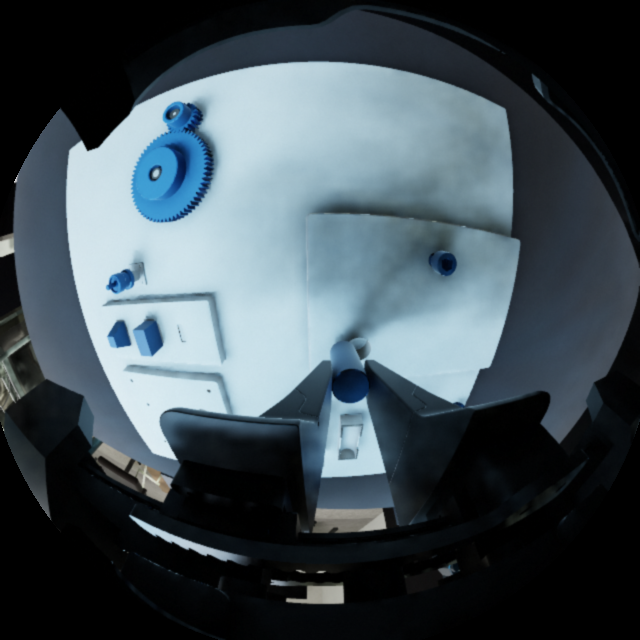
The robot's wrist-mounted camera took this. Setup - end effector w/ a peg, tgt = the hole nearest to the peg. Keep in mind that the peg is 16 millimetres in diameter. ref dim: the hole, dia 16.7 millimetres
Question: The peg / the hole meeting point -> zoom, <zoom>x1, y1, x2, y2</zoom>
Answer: <zoom>260, 310, 400, 450</zoom>
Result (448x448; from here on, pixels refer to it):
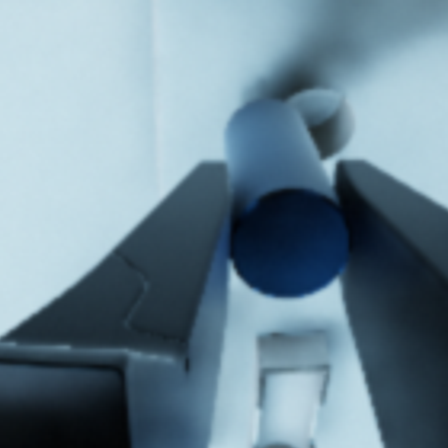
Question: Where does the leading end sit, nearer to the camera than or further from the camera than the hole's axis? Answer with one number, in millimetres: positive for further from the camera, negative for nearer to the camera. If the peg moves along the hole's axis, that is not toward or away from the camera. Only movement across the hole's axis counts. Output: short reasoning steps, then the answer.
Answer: Leading end at (265, 138), hole at (314, 127)
Gap along the axis ≈ 4.4 mm
Pushed straight in, it lands at (263, 126)
Its miss has a component of 12.6 px nearer to the camera
Scale that way ≈ 4.29 px/mm
Offset = 12.6 / 4.29 = 2.9 mm
So: -2.9
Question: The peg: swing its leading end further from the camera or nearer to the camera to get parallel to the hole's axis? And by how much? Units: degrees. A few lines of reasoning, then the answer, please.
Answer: Leading end at (265, 138)
30 mm back along its center line: (278, 194)
If it were straight, that would be at (283, 237)
The difference has a component of 39.0 px nearer to the camera
At about 5.0 px/mm, that's 39.0 / 5.0 = 7.8 mm
Its back end leans asin(7.8 / 30) = 15° that way, so its leading end points further from the camera
So: nearer, 15°
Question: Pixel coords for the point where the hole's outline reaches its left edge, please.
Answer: (272, 137)
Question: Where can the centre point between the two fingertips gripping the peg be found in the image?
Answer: (270, 193)
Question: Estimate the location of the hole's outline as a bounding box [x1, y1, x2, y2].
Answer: [272, 89, 355, 162]
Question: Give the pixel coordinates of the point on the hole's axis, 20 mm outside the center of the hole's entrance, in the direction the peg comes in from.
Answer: (331, 185)
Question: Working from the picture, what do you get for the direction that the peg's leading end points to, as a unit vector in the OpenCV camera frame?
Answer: [0.03, -0.15, 0.99]
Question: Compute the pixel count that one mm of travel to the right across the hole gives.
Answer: 5.0
